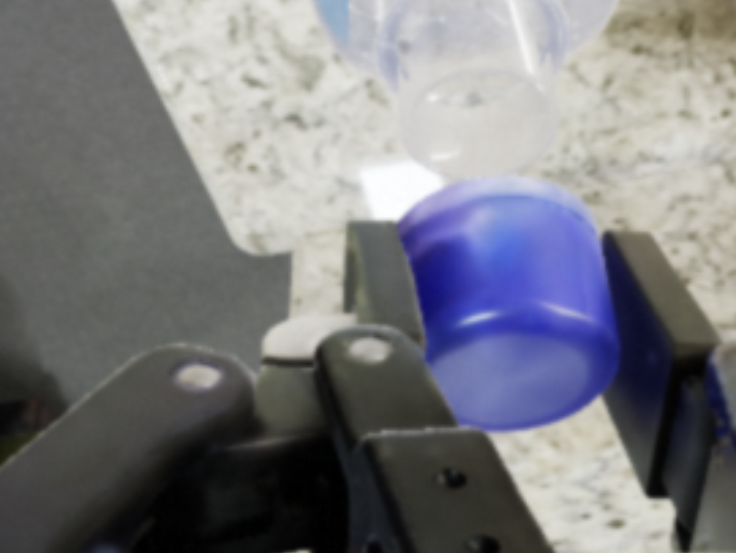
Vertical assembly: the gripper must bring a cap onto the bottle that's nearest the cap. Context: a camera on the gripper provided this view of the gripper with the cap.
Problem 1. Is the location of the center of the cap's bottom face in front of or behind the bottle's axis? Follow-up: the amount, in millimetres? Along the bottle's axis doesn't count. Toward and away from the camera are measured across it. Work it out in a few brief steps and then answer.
Leading end at (491, 247), bottle at (479, 124)
Gap along the axis ≈ 24.7 mm
Pushed straight on, it lands at (479, 132)
Its miss has a component of 7.7 px away from the viewer
Scale that way ≈ 4.64 px/mm
Offset = 7.7 / 4.64 = 1.7 mm
Answer: Behind, 1.7 mm
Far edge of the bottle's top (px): (485, 180)
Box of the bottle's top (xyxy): [400, 62, 559, 180]
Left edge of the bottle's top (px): (400, 134)
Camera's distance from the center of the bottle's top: 18.6 cm
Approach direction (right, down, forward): [0.02, -0.75, 0.66]
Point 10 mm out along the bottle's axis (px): (484, 169)
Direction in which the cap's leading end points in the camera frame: [-0.01, -0.76, 0.65]
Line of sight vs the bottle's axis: 43 deg
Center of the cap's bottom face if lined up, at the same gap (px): (491, 240)
